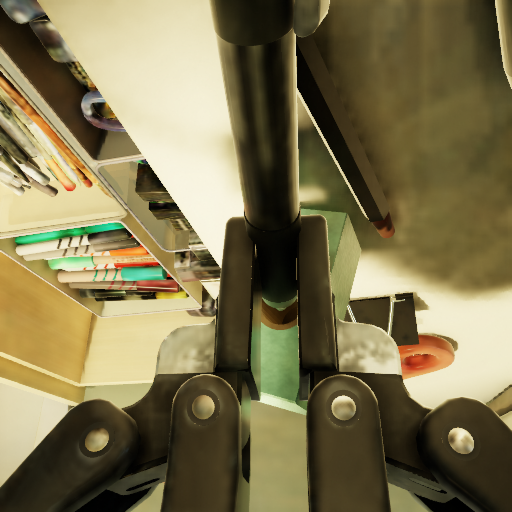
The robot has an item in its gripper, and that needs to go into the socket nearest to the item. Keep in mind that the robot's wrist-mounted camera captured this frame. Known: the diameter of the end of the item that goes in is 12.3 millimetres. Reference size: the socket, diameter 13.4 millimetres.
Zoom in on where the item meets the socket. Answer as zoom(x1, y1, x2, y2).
zoom(150, 200, 340, 390)
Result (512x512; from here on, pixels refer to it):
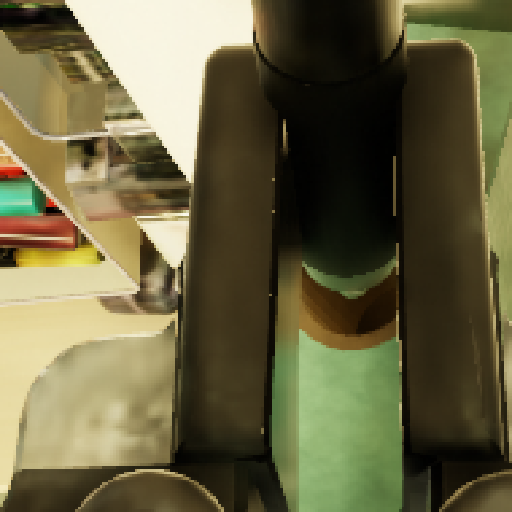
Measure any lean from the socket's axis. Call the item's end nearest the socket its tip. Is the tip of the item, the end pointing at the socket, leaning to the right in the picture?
No
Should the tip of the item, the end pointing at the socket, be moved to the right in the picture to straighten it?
Yes
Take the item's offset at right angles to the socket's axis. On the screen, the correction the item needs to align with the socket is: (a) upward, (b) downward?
(a) upward
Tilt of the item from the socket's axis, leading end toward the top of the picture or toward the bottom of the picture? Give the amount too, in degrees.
Down, 7 degrees
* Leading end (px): [353, 288]
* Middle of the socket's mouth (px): [357, 276]
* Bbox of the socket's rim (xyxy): [299, 219, 417, 335]
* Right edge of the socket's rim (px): [417, 268]
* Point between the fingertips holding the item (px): [339, 103]
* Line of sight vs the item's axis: 28 degrees
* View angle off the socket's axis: 27 degrees
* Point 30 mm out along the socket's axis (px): [257, 158]
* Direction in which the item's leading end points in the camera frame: [0.09, 0.56, 0.82]
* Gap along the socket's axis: 2.7 mm
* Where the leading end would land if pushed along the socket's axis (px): [360, 297]
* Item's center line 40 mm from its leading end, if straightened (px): [203, 118]
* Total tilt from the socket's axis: 17 degrees
